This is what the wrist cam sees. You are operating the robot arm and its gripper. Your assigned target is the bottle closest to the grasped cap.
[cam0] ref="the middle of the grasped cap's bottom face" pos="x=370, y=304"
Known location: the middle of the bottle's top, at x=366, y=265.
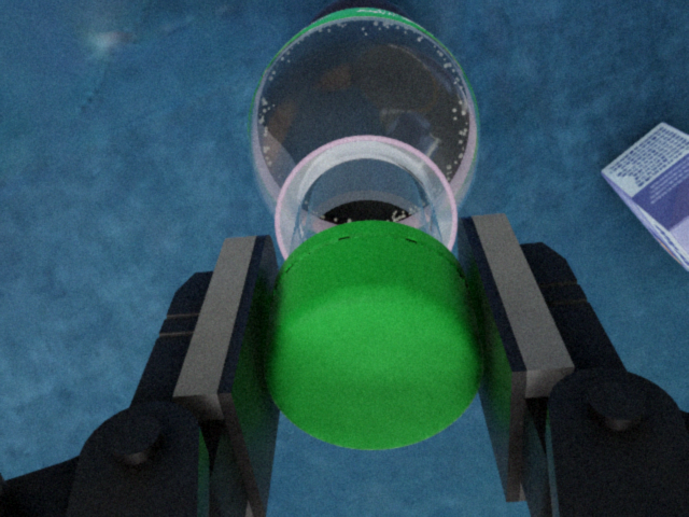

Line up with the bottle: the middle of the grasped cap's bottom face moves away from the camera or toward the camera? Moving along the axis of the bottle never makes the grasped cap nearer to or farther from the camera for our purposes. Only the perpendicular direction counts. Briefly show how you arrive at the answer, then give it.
Leading end at x=370, y=304, bottle at x=366, y=265
Gap along the axis ≈ 4.1 mm
Pushed straight on, it lands at x=369, y=292
Its miss has a component of 27.5 px away from the camera
Scale that way ≈ 5.61 px/mm
Offset = 27.5 / 5.61 = 4.9 mm
=> toward
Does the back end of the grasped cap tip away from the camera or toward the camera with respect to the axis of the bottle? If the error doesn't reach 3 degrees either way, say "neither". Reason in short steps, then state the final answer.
If it were straight, the grasped cap would be seen about 29° from end-on
It's seen about 38° from end-on
Its back end leans 38 - 29 = 9° away from the camera, so its leading end points toward the camera
=> away
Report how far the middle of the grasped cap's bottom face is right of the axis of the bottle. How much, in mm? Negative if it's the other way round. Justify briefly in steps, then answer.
Leading end at x=370, y=304, bottle at x=366, y=265
Gap along the axis ≈ 4.1 mm
Pushed straight on, it lands at x=369, y=292
Its miss has a component of 2.4 px right
Scale that way ≈ 6.27 px/mm
Offset = 2.4 / 6.27 = 0.4 mm
=> 0.4
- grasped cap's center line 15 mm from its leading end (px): x=373, y=372
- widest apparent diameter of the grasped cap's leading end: 198 px
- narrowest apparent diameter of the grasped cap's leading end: 157 px
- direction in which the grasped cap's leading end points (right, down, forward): [0.01, -0.55, 0.83]
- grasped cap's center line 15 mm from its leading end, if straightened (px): x=372, y=358
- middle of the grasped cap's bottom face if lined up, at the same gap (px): x=367, y=276
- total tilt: 9 degrees
